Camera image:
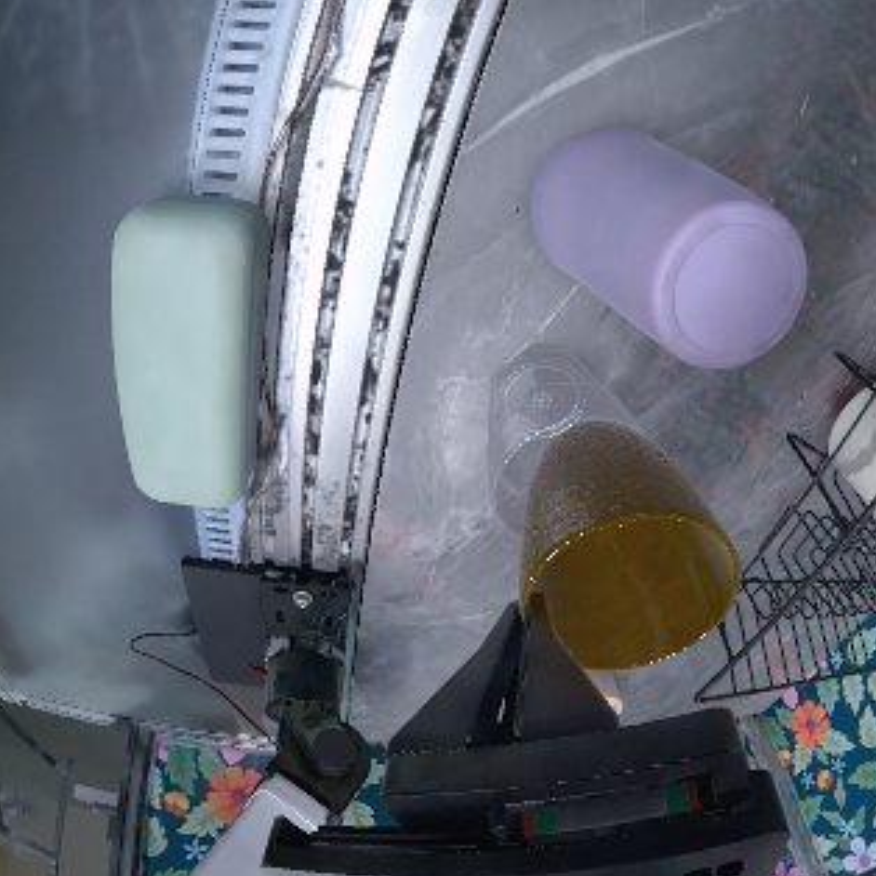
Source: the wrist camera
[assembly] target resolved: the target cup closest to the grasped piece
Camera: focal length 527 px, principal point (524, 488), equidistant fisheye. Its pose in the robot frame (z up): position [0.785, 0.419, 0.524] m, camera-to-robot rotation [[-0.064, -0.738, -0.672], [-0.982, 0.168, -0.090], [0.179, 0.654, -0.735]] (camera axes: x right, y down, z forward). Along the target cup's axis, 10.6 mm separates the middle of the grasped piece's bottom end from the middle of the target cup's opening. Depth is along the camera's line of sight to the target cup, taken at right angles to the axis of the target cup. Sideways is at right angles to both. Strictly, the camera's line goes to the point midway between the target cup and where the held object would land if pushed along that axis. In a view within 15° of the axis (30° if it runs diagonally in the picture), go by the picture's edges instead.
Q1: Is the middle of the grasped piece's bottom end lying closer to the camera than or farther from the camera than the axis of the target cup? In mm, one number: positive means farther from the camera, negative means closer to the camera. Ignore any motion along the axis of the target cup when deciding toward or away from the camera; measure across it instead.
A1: -19

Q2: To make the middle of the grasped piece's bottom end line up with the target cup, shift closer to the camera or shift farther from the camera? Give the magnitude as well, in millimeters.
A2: farther, 19 mm

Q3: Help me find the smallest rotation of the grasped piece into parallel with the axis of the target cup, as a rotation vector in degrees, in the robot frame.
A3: [7, -8, 0]

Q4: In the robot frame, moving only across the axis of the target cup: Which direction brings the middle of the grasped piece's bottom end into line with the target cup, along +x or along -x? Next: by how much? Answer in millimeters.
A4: -x, 21 mm

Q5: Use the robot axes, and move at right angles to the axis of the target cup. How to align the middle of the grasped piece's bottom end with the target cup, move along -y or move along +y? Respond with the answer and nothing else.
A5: +y

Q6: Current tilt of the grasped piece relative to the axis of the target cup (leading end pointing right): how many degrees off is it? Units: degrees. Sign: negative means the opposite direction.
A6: 4

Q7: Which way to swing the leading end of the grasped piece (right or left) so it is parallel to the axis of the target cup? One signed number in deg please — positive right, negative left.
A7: -4

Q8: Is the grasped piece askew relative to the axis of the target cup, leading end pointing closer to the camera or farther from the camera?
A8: farther

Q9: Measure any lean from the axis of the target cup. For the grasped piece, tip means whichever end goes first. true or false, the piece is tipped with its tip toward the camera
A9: false

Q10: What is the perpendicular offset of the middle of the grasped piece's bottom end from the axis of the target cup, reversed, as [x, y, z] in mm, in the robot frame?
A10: [-21.1, 4.8, 0.0]

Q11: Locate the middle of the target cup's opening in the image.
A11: (577, 489)

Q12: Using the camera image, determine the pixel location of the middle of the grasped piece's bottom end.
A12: (594, 468)

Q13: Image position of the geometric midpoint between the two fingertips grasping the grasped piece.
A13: (530, 614)

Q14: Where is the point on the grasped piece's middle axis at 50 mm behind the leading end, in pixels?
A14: (616, 542)

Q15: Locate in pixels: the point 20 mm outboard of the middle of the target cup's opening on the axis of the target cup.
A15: (588, 518)

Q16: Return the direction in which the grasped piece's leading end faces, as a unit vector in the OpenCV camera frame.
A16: [-0.05, -0.56, 0.82]

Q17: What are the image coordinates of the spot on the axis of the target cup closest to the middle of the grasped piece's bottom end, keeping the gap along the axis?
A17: (583, 504)

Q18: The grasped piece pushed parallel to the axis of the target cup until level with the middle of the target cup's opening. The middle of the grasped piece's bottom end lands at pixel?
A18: (587, 453)
